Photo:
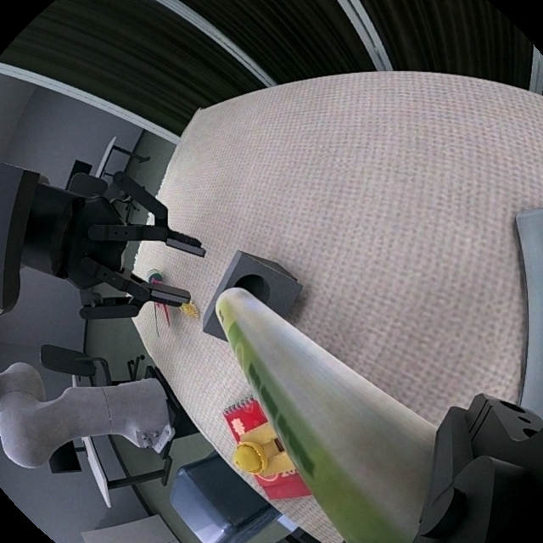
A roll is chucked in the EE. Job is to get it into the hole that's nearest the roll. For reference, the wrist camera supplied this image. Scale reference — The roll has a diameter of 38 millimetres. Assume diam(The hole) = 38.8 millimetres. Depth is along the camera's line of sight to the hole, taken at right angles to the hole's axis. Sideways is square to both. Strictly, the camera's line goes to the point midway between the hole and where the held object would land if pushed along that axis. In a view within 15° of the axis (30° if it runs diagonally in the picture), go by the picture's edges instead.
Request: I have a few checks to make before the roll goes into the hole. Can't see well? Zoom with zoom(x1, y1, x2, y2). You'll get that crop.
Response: zoom(130, 240, 310, 420)
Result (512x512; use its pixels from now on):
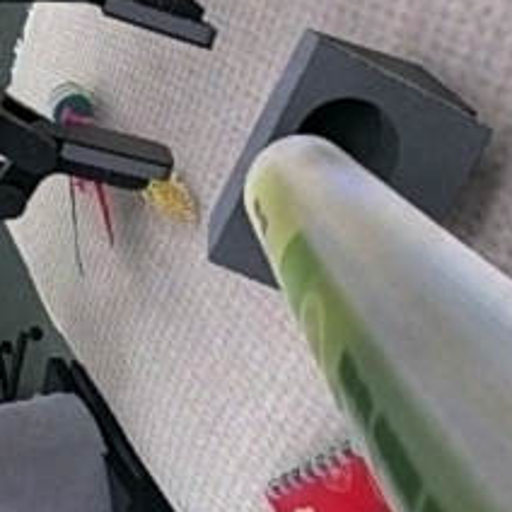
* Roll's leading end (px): (300, 190)
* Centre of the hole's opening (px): (346, 151)
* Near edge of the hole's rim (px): (324, 102)
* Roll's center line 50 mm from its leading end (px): (337, 238)
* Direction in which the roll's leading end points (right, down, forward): [-0.34, -0.11, 0.93]

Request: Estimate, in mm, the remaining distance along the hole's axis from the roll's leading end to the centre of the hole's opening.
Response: Can't tell exactly at this size: about 0 to 23 mm. A closer look would settle it.
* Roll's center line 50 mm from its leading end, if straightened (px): (319, 249)

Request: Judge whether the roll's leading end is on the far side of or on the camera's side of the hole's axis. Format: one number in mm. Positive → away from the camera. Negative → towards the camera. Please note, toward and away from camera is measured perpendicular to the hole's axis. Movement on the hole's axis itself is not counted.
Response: 0.6

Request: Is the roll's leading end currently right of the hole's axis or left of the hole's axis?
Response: Left

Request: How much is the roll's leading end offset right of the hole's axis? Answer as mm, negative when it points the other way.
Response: -20.2
